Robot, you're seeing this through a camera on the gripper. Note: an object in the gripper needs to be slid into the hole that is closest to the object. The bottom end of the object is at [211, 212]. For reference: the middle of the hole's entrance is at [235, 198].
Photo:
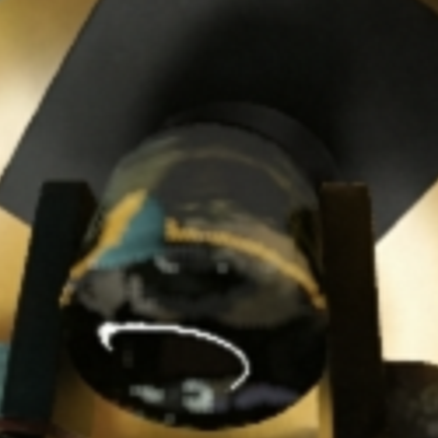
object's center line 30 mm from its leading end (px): [197, 336]
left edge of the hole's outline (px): [131, 176]
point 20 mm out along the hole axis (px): [222, 269]
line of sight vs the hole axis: 34°
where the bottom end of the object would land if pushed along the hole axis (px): [215, 197]
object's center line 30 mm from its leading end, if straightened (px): [182, 334]

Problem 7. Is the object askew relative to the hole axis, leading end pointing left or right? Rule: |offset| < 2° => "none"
left

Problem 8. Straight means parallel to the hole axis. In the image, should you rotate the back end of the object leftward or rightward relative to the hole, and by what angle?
Leftward, 4°

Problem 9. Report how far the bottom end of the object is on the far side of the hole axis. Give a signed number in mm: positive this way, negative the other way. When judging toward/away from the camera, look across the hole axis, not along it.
+1

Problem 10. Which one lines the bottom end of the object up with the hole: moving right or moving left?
right

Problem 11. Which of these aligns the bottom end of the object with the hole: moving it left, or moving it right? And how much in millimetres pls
right, 4 mm
